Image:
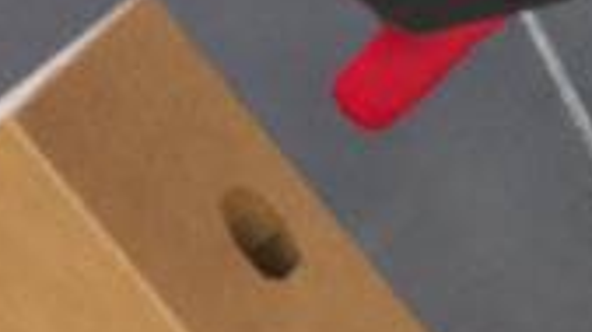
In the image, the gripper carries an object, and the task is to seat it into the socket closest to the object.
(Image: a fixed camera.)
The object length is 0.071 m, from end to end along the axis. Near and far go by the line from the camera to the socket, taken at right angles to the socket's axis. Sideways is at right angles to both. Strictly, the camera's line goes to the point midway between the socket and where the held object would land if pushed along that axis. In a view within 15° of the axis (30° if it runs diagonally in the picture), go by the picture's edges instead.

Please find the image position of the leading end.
(351, 111)
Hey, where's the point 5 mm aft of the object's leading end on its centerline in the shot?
(393, 74)
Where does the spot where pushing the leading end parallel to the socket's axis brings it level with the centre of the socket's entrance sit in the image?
(220, 206)
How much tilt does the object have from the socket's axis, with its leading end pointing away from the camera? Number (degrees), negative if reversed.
4
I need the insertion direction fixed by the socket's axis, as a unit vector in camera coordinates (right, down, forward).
[-0.71, 0.49, 0.51]
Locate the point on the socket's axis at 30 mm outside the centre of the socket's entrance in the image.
(541, 34)
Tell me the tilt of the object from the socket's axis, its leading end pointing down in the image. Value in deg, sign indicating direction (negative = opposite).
5
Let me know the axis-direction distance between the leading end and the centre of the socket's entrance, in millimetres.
14.4
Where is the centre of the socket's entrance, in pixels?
(261, 234)
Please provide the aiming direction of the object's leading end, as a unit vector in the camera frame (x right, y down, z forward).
[-0.63, 0.54, 0.56]
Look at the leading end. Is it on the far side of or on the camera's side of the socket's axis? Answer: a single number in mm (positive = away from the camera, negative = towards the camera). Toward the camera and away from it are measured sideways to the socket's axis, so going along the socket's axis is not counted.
-2.8
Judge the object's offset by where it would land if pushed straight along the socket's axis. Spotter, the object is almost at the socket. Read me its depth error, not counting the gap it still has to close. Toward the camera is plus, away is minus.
+2.8 mm
